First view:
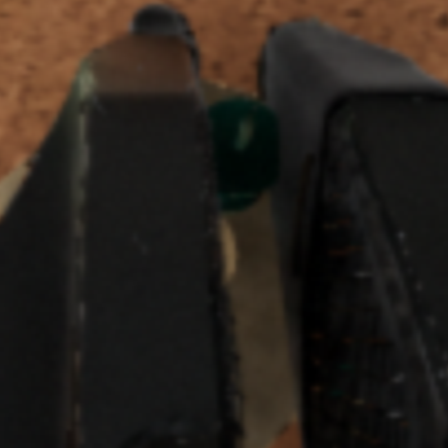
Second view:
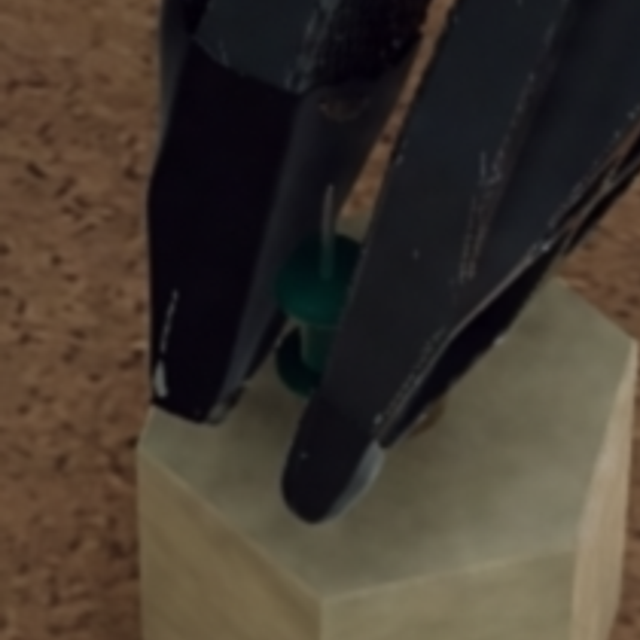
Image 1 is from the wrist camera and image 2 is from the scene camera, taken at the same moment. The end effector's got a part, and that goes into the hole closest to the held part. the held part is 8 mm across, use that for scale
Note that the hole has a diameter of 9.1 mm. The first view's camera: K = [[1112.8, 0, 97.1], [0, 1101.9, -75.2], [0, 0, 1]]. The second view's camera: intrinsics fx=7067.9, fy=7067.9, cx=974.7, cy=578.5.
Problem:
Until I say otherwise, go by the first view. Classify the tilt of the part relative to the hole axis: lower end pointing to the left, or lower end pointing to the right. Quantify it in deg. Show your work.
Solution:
Lower end at (226, 175)
20 mm back along its center line: (249, 121)
If it were straight, that would be at (259, 125)
The difference has a component of 9.2 px to the left
At about 13.59 px/mm, that's 9.2 / 13.59 = 0.7 mm
Its upper end leans asin(0.7 / 20) = 2° that way, so its lower end points to the right
Answer: right, 2 deg
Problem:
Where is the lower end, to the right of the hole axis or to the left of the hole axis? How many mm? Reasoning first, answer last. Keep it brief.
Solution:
Lower end at (226, 175), hole at (188, 251)
Gap along the axis ≈ 8.2 mm
Pushed straight in, it lands at (215, 191)
Its miss has a component of 29.9 px to the right
Scale that way ≈ 10.44 px/mm
Offset = 29.9 / 10.44 = 2.9 mm
Answer: right, 2.9 mm
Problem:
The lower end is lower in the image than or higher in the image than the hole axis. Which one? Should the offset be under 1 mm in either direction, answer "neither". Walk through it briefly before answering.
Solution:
Lower end at (226, 175), hole at (188, 251)
Gap along the axis ≈ 8.2 mm
Pushed straight in, it lands at (215, 191)
Its miss has a component of 60.3 px toward the top of the picture
Scale that way ≈ 10.62 px/mm
Offset = 60.3 / 10.62 = 5.7 mm
Answer: higher
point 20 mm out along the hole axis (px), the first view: (211, 220)
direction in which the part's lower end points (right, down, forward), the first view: [0.02, 0.41, 0.91]
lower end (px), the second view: (321, 369)
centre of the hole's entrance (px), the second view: (389, 391)
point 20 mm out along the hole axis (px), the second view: (392, 237)
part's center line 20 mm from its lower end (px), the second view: (329, 217)
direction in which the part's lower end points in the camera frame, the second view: [-0.11, 0.52, 0.85]
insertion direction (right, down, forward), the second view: [-0.08, 0.55, 0.83]
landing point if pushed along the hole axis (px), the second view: (321, 431)
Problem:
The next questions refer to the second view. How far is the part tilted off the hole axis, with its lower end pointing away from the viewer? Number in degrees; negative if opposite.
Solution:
2
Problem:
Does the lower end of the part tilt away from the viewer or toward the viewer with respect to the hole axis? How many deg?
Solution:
away, 2 deg
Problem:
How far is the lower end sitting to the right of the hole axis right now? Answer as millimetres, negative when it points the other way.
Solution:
-5.1
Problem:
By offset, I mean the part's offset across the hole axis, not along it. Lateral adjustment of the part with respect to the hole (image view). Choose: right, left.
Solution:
Right
